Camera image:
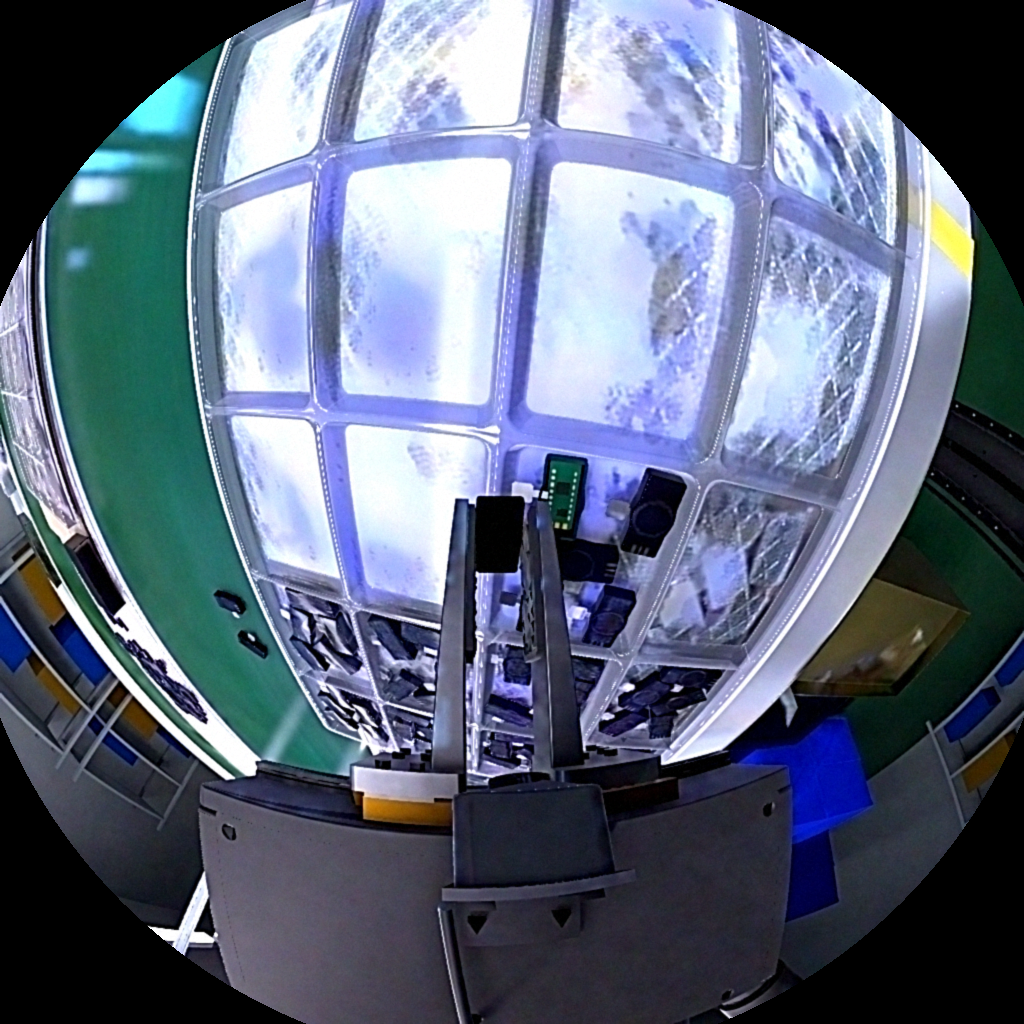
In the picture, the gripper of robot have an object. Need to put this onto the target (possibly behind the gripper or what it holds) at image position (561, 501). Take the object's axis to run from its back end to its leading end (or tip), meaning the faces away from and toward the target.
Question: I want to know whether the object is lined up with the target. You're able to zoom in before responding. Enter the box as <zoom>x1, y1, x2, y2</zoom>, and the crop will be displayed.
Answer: <zoom>440, 340, 710, 610</zoom>
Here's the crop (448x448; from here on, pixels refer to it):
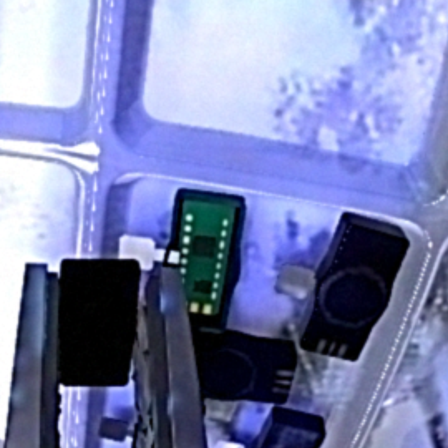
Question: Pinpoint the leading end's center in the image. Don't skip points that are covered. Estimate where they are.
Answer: (96, 324)
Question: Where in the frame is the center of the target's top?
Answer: (201, 268)
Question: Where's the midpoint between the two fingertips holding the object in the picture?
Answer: (98, 302)
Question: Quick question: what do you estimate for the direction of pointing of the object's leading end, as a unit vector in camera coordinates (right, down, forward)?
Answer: [-0.06, -0.63, 0.77]
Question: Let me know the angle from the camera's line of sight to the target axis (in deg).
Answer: 29.0°
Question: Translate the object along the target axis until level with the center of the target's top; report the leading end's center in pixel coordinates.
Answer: (111, 281)
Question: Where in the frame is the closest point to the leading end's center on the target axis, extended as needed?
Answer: (197, 310)
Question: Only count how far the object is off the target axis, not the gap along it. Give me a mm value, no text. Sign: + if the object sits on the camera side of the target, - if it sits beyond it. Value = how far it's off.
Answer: -8.6
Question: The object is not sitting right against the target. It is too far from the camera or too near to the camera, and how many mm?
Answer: Too far from the camera, by 8.6 mm.
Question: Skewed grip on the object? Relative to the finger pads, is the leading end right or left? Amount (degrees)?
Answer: Unclear from this view: somewhere between 25.0° left and 4.0° right. I'd look again from closer, or from another side.
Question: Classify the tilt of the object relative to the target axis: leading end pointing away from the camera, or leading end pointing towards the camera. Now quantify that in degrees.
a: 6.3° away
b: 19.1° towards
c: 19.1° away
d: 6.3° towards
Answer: d
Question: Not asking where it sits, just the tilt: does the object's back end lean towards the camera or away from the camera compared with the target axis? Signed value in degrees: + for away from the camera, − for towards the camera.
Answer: 6.3
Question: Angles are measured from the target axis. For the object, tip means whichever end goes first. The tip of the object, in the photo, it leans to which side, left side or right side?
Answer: left
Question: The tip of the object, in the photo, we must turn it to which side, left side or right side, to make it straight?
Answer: right
